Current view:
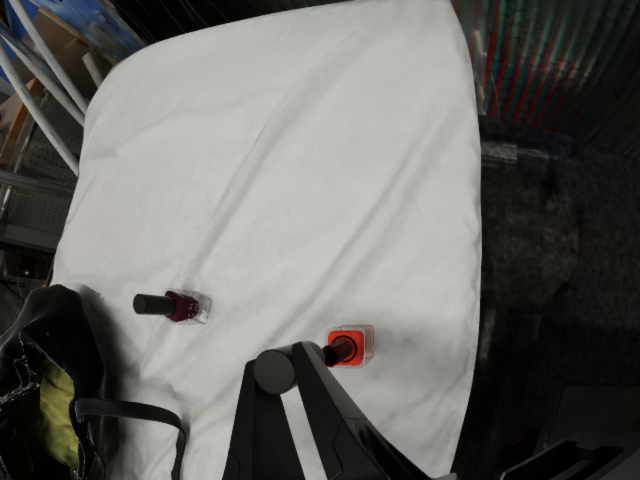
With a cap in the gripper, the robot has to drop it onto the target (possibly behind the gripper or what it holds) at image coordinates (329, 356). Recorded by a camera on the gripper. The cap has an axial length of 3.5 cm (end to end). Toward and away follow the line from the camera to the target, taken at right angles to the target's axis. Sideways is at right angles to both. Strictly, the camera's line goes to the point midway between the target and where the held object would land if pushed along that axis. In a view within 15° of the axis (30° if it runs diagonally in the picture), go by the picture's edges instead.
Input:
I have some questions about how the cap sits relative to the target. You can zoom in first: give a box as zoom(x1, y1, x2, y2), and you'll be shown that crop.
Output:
zoom(250, 280, 370, 400)
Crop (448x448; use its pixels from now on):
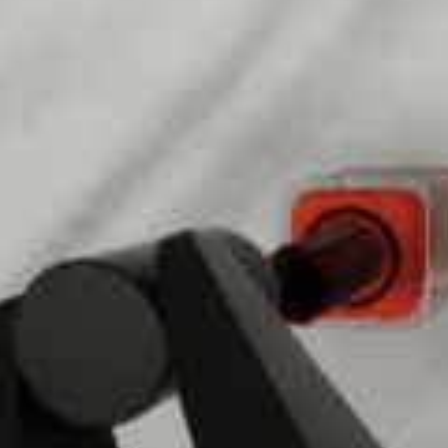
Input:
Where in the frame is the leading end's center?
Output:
(214, 293)
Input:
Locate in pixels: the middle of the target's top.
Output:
(295, 285)
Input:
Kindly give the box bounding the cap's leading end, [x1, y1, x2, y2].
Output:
[151, 226, 280, 359]
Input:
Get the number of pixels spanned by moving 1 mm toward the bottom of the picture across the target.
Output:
6.6
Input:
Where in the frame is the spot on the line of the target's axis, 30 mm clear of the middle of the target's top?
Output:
(224, 320)
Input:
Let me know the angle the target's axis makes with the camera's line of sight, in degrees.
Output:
19 degrees
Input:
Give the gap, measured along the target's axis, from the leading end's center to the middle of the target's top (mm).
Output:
33.1 mm
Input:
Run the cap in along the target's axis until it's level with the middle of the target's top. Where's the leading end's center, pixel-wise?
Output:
(294, 259)
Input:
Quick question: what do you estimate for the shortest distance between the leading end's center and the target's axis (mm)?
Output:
4.0 mm
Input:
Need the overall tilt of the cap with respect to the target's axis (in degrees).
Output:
0 degrees
